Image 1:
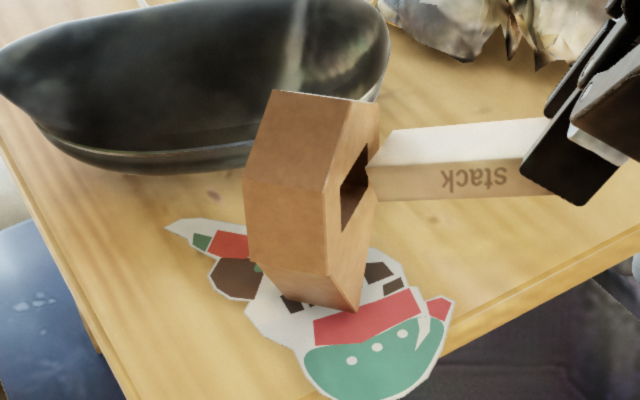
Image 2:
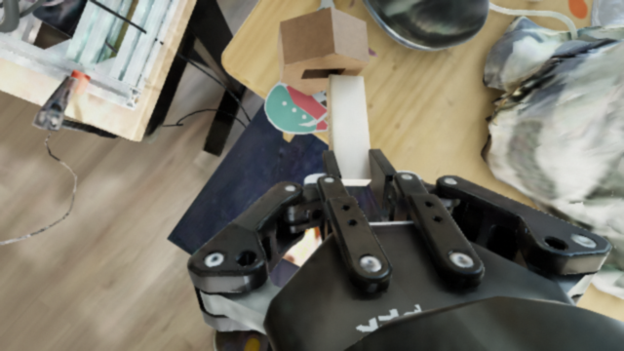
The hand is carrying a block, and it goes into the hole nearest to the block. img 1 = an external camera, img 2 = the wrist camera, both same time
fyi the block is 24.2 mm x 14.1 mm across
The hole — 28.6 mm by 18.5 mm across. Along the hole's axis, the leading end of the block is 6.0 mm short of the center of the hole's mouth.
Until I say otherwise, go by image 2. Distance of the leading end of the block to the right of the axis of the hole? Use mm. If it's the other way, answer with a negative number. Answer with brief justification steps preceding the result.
Leading end at (344, 81), hole at (322, 73)
Gap along the axis ≈ 6.0 mm
Pushed straight in, it lands at (343, 73)
Its miss has a component of 20.6 px right
Scale that way ≈ 1.43 px/mm
Offset = 20.6 / 1.43 = 14.4 mm
So: 14.4
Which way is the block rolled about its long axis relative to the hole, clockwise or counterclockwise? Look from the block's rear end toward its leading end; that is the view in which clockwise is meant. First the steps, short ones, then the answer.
Across its leading end, its midline runs from (327, 80) to (360, 82)
Matched to the hole, that would run from (327, 80) to (360, 83)
So it's rolled about 2° counterclockwise
So: Counterclockwise
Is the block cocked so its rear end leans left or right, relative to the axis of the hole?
Left
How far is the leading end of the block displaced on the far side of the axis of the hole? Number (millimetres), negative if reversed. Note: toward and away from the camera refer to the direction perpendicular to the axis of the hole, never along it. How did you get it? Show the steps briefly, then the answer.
Image 2: leading end at (344, 81), hole at (322, 73)
Image 1: leading end at (385, 165), hole at (354, 186)
Let g be the gap along the axis, d the offset away from image 2's camera, and s the offset to the right in image 2
s ≈ 14.4 mm
In image 2 it looks 6.9 mm out along the axis: 0.95 g + 0.32 d - 0.01 s = 6.9
In image 1 it looks -8.9 mm across the axis (down is positive): 0.6 d - 0.8 s = -8.9
Solving: g = 5.9 mm, d = 4.4 mm
So: 4.4
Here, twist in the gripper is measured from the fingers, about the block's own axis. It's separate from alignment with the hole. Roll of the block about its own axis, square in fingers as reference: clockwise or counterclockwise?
Clockwise
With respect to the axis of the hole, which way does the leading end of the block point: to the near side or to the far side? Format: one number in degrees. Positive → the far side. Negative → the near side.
20
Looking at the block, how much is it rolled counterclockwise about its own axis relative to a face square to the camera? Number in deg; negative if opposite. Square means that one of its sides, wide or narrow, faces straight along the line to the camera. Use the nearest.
-16
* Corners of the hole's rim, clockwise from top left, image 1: (367, 141), (368, 186), (341, 234), (339, 187)
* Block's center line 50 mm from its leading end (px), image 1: (522, 156)
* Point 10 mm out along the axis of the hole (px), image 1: (383, 191)
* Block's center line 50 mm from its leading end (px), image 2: (348, 146)
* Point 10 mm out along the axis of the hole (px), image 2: (324, 88)
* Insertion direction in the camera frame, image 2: [-0.10, -0.99, -0.03]
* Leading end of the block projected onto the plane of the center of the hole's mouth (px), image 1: (368, 163)
